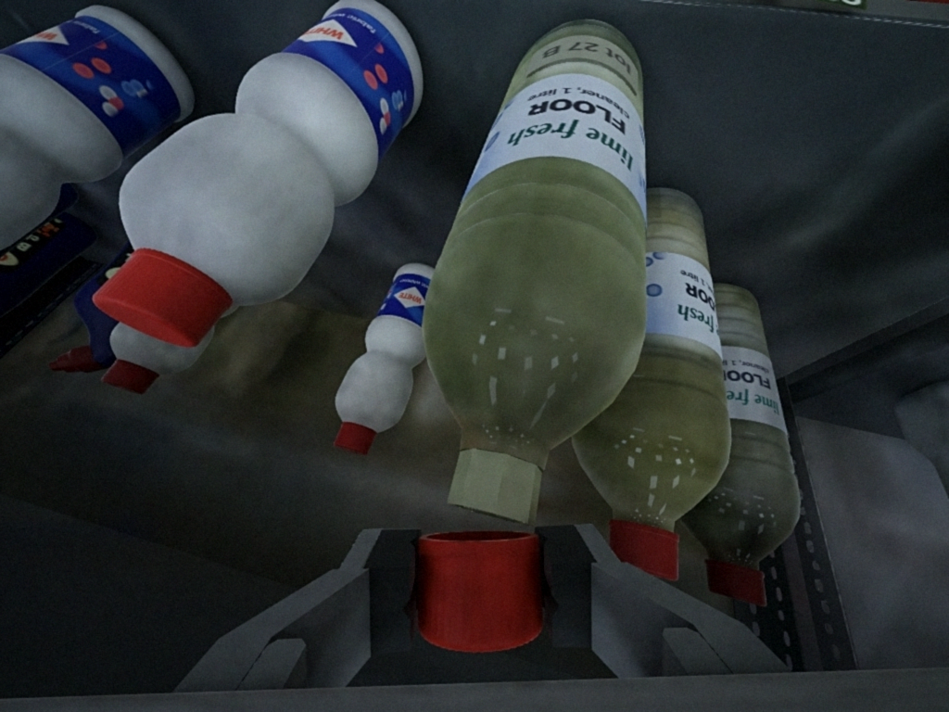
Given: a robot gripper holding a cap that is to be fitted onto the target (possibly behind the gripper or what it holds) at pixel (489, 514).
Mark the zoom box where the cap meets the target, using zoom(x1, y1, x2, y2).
zoom(370, 450, 590, 670)
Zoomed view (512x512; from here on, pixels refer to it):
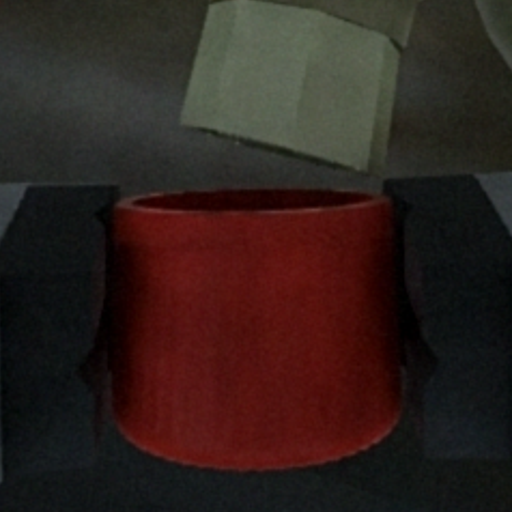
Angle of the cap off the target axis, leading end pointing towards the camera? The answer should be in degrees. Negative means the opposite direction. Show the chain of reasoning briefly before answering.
If it were straight, the cap would be seen about 91° from end-on
It's seen about 95° from end-on
Its rear end leans 95 - 91 = 4° further from the camera, so its leading end points nearer to the camera
So: 4
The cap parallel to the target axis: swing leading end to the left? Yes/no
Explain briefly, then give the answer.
Leading end at [252, 198]
10 mm back along its center line: [254, 307]
If it were straight, that would be at [230, 304]
The difference has a component of 24.6 px to the right
At about 9.63 px/mm, that's 24.6 / 9.63 = 2.6 mm
Its rear end leans asin(2.6 / 10) = 15° that way, so its leading end points to the left
So: no
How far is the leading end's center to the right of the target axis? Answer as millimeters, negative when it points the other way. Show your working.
Leading end at [252, 198], target at [278, 151]
Gap along the axis ≈ 5.6 mm
Pushed straight on, it lands at [263, 144]
Its miss has a component of 15.9 px to the left
Scale that way ≈ 8.52 px/mm
Offset = 15.9 / 8.52 = 1.9 mm
So: -1.9
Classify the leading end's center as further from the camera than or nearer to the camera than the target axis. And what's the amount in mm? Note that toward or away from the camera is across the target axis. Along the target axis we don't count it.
Hard to tell from this view: probably between 18.0 mm nearer and 5.0 mm further. A closer look or another angle would help.
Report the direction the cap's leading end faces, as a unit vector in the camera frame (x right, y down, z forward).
[-0.02, -0.91, 0.42]
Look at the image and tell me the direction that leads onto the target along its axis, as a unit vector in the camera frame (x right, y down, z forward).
[0.24, -0.85, 0.46]
